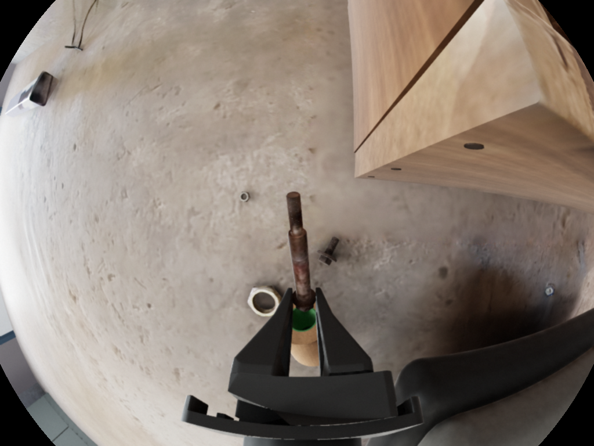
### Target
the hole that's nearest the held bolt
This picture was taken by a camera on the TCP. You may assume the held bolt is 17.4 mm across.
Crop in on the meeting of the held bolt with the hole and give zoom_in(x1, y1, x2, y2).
zoom_in(220, 200, 360, 340)
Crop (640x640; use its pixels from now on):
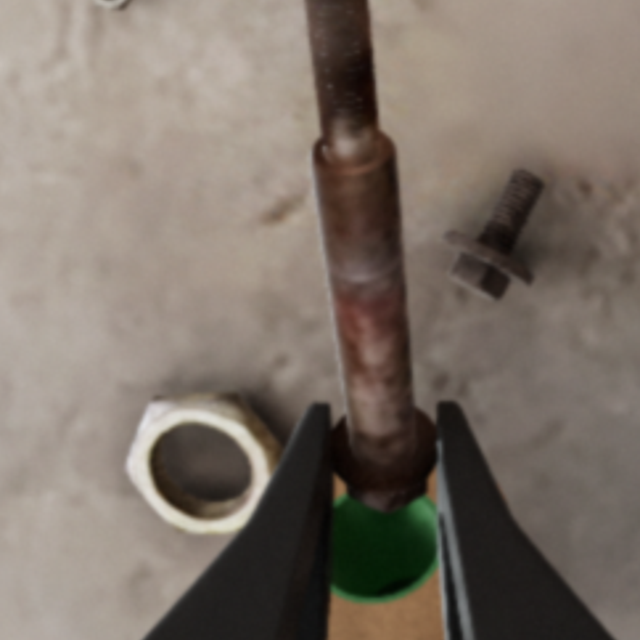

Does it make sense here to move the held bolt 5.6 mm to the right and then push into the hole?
Not yet. That move goes the wrong way. Tilt the held bolt's rear end 7° to the left, pivoting on its leading end. Move the held bolt 5.6 mm to the left. Then slide it straight in.
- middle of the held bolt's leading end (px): (387, 478)
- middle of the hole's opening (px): (376, 541)
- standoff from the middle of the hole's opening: 20.6 mm
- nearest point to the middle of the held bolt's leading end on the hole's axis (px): (352, 482)
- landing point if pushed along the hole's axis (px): (409, 538)
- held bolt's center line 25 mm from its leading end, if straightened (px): (355, 387)
